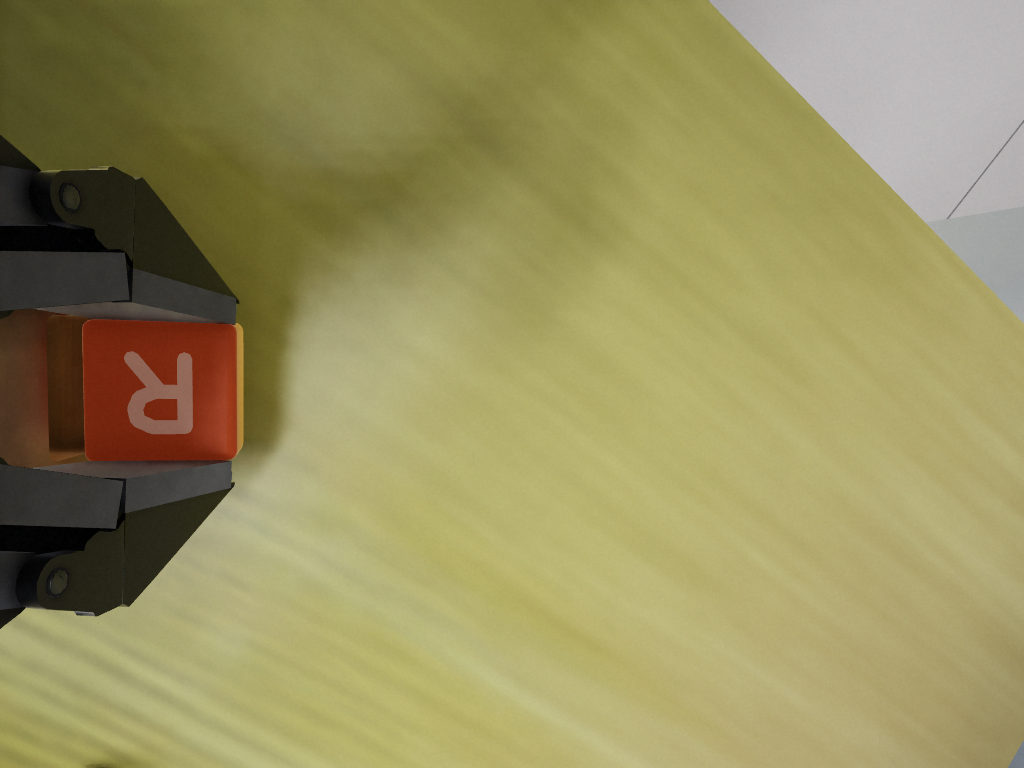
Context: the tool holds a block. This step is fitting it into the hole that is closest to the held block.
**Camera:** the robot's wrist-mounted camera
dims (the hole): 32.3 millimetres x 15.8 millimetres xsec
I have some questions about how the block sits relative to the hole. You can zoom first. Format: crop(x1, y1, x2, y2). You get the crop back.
crop(0, 250, 340, 590)
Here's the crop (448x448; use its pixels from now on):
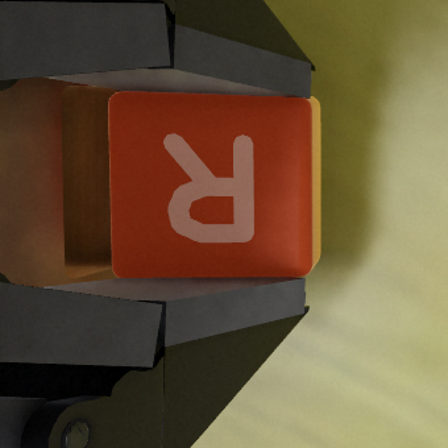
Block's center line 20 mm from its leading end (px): [249, 183]
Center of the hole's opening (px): [93, 180]

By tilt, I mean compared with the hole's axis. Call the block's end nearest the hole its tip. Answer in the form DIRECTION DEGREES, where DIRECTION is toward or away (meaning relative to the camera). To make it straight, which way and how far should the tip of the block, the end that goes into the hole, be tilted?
away 14.6
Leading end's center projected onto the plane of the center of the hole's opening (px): [81, 181]

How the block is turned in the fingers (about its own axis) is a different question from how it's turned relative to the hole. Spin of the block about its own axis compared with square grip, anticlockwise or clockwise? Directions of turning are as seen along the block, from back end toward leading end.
Anticlockwise

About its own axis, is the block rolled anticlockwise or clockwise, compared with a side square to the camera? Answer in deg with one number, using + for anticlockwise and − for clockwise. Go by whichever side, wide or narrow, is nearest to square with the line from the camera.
6.7
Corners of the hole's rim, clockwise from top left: [60, 85], [119, 87], [123, 265], [64, 281]
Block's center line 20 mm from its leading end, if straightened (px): [238, 185]
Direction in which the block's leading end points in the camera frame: [-0.97, -0.01, -0.24]

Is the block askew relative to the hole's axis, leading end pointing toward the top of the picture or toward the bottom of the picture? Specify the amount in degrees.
1.2° down

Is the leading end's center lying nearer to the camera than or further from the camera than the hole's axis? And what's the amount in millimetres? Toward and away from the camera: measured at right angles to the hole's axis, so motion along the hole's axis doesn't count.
3 mm nearer

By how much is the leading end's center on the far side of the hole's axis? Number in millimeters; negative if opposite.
-3
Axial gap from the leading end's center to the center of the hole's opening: 7 mm

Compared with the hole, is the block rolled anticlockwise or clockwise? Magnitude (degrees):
1.6° anticlockwise

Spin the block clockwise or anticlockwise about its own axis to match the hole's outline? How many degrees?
1.6° clockwise
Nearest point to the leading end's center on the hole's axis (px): [132, 181]
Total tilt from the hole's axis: 14.7°
